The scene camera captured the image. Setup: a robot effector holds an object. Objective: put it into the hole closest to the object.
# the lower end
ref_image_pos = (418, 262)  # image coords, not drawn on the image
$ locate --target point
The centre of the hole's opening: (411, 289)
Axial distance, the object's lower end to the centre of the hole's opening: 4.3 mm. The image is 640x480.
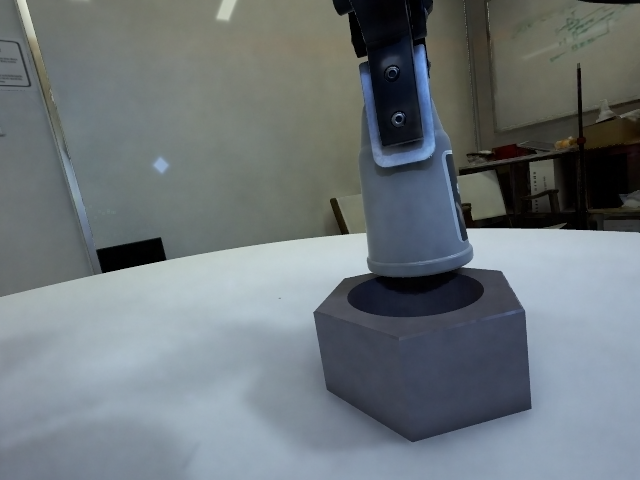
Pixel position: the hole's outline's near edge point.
(413, 317)

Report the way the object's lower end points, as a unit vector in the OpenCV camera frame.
[0.19, 0.97, 0.14]

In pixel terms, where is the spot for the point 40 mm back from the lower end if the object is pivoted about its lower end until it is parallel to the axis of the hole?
(407, 172)

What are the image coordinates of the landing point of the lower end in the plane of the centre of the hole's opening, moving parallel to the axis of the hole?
(419, 271)

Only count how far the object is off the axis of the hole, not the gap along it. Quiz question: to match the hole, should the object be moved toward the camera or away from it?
Toward it

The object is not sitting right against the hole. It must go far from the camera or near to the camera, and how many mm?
Near to the camera, by 22.9 mm.

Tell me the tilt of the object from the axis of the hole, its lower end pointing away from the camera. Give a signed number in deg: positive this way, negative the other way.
0
